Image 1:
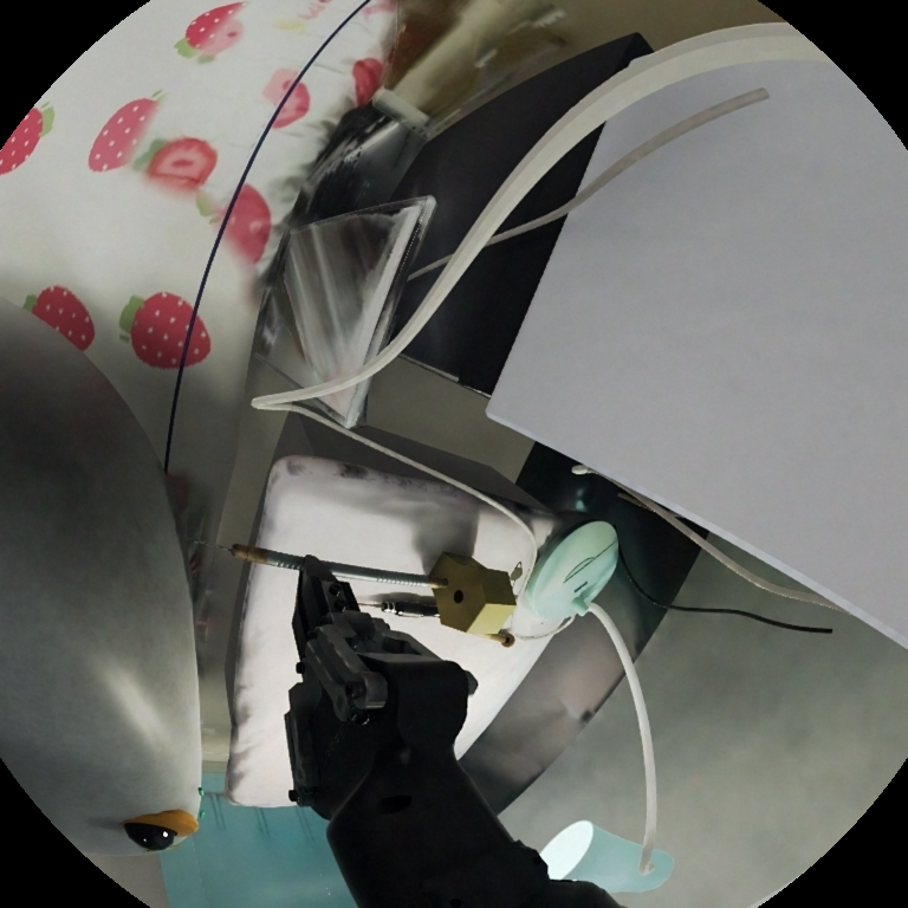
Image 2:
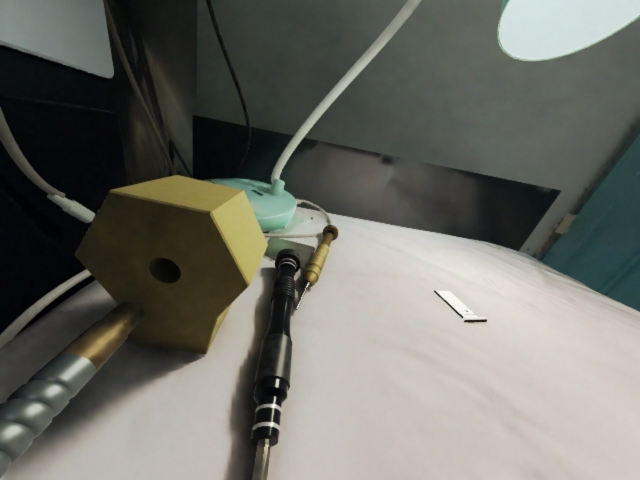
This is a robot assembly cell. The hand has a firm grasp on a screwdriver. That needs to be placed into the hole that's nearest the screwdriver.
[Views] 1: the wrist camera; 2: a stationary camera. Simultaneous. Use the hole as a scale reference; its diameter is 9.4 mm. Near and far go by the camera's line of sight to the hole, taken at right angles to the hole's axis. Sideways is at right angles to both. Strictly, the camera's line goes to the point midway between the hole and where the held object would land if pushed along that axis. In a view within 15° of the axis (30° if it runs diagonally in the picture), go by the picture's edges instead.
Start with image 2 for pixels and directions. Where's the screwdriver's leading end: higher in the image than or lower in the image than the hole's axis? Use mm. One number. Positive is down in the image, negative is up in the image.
2.1

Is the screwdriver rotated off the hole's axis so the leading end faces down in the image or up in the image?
Up

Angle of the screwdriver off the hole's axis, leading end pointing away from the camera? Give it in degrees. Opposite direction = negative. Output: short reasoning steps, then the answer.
If it were straight, the screwdriver would be seen about 54° from end-on
It's seen about 52° from end-on
Its tail end leans 54 - 52 = 2° closer to the camera, so its leading end points farther from the camera
=> 2

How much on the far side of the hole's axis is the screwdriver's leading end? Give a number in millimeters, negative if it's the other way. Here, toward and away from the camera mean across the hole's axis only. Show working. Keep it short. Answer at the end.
Image 2: leading end at [134, 308], hole at [165, 270]
Image 1: leading end at [446, 583], hole at [458, 596]
Let g be the gap along the axis, d the offset away from image 2's camera, and s the offset downward in image 2
s ≈ 2.1 mm
In image 2 it looks 12.5 mm out along the axis: 0.72 g + 0.69 d - 0.01 s = 12.5
In image 1 it looks -8.4 mm across the axis (down is positive): -0.96 d + 0.29 s = -8.4
Solving: g = 8.4 mm, d = 9.4 mm
=> 9.4
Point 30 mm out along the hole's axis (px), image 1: [423, 592]
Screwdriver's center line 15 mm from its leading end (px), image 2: [87, 354]
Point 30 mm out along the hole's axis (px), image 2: [62, 358]
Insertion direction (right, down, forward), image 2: [-0.03, -0.41, 0.91]
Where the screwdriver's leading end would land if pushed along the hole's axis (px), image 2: [153, 290]
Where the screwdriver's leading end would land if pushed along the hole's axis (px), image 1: [455, 584]
